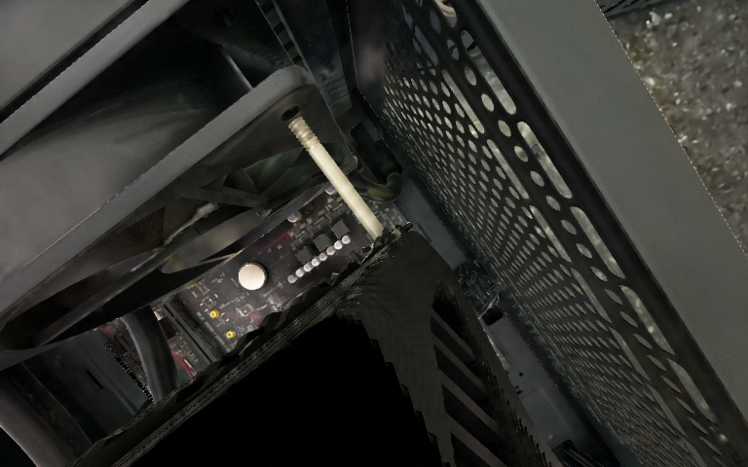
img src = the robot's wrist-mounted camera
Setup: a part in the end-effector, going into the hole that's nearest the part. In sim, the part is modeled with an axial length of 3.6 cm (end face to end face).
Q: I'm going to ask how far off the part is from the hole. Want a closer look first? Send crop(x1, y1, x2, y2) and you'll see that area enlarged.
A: crop(220, 60, 410, 250)
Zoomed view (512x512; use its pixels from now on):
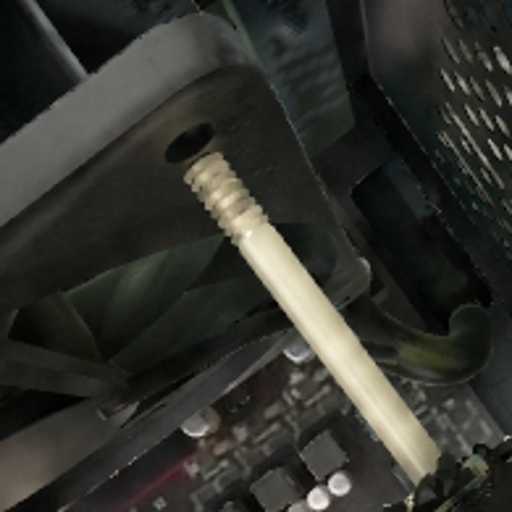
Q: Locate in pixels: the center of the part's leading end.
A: (199, 162)
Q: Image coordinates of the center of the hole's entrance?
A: (190, 142)
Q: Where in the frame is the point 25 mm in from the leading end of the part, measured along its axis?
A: (398, 429)
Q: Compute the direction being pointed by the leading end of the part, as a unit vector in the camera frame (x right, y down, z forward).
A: [-0.60, -0.80, -0.10]
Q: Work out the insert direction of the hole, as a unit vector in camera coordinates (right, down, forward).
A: [-0.59, -0.80, -0.09]
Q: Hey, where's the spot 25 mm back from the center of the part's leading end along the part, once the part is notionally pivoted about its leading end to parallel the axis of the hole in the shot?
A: (395, 432)
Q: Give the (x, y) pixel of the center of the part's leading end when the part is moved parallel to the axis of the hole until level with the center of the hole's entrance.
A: (196, 158)
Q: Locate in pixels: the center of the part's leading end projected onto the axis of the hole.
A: (193, 147)
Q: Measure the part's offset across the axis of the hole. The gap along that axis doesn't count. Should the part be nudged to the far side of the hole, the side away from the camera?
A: No
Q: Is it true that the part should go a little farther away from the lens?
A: No
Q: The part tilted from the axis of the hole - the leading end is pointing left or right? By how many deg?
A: left, 0.7 deg
